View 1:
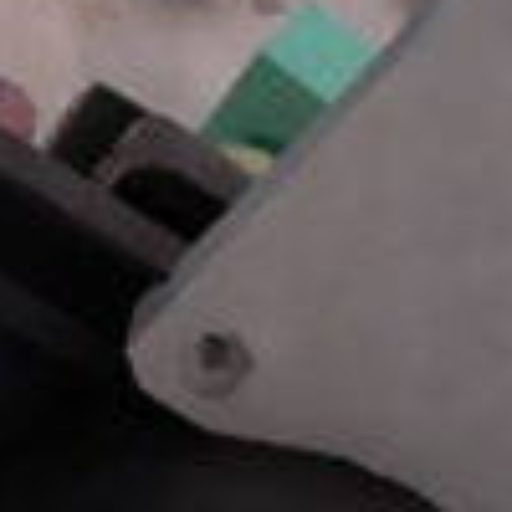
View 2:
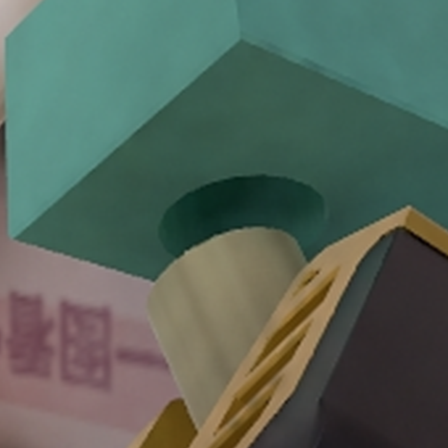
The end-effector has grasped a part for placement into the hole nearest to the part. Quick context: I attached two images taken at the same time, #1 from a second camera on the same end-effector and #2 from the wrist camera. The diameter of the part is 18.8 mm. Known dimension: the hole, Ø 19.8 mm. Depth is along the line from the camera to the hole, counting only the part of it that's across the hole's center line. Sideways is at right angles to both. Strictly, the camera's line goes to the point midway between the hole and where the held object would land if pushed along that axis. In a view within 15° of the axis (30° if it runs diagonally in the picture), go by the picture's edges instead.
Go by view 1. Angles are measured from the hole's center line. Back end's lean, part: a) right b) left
a

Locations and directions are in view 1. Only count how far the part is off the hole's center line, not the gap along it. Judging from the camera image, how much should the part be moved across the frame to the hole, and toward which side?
2.6 mm toward the right

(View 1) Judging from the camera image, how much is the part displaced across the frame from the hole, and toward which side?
2.6 mm toward the left

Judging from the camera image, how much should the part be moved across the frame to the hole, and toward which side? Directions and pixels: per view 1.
2.6 mm toward the right

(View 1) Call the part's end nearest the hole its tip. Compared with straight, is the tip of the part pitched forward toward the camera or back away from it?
The tip is pitched forward toward the camera.

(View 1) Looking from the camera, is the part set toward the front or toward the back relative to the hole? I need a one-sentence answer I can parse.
It is set toward the front.
